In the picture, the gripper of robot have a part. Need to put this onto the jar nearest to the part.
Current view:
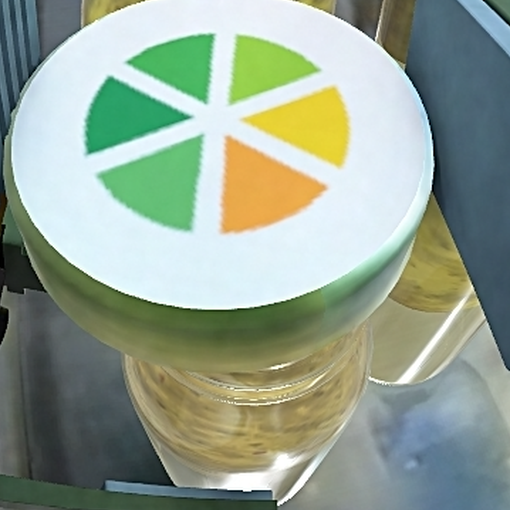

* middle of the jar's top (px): (254, 258)
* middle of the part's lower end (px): (218, 182)
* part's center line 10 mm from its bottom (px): (217, 132)
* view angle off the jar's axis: 29 degrees
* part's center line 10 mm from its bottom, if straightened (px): (218, 132)
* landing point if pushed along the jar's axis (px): (219, 296)
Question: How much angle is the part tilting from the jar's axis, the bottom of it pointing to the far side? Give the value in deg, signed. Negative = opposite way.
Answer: 0
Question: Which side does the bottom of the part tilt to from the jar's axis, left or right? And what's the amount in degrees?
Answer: right, 1 degree
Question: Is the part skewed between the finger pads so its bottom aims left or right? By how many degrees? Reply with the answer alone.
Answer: right, 2 degrees
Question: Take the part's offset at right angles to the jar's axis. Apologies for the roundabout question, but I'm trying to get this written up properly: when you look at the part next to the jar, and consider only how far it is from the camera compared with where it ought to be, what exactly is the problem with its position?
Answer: It's too close to the camera
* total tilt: 1 degree
